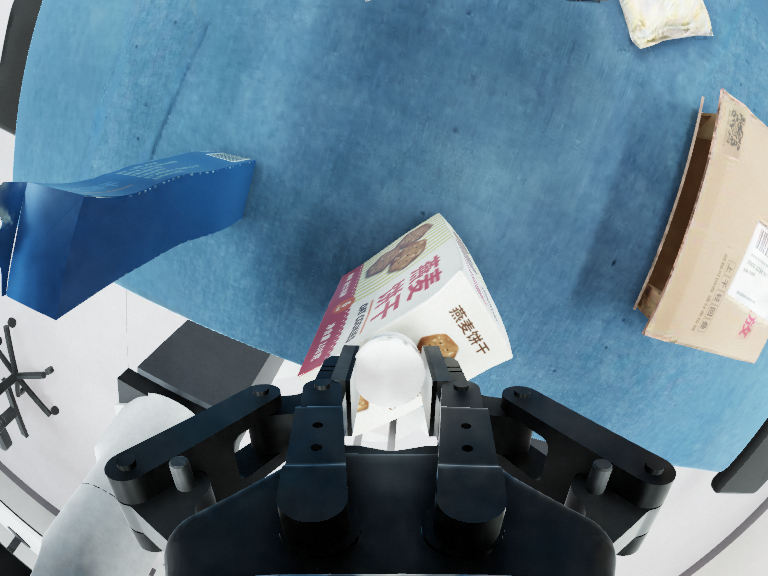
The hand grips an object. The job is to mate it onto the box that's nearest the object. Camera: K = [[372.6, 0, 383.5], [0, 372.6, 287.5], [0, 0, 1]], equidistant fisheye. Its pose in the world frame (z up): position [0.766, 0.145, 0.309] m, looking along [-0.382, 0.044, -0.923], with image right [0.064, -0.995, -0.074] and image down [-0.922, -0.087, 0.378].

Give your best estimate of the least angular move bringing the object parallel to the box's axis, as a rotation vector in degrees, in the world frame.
[1, -19, 0]
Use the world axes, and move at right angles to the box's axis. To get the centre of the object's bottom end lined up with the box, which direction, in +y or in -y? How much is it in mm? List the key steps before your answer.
Move right ≈ -3.6 mm, along [-0.04, -1.00, 0.00]
Move away from the camera ≈ 20.6 mm, along [-1.00, 0.04, 0.00]
y: -3.6 × -1.0 + 20.6 × 0.04 = 4.4 mm
So: +y, 4.4 mm
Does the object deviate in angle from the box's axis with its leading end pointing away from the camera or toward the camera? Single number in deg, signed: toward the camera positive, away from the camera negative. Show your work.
If it were straight, the object would be seen about 34° from end-on
It's seen about 14° from end-on
Its rear end leans 34 - 14 = 20° toward the camera, so its leading end points away from the camera
So: -20
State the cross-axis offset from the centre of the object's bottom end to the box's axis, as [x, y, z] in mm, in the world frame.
[-20.4, 4.4, 0.0]
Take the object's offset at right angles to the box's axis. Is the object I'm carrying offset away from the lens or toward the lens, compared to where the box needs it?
It's offset toward the lens.
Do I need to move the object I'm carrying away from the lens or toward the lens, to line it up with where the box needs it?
I need to move it away from the lens.
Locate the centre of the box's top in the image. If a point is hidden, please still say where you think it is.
(379, 385)
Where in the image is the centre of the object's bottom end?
(390, 360)
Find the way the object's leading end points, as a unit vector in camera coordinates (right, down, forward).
[0.06, -0.05, 1.00]
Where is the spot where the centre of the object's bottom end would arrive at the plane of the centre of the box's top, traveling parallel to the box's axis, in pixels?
(391, 350)
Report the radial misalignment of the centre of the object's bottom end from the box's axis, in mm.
20.9 mm
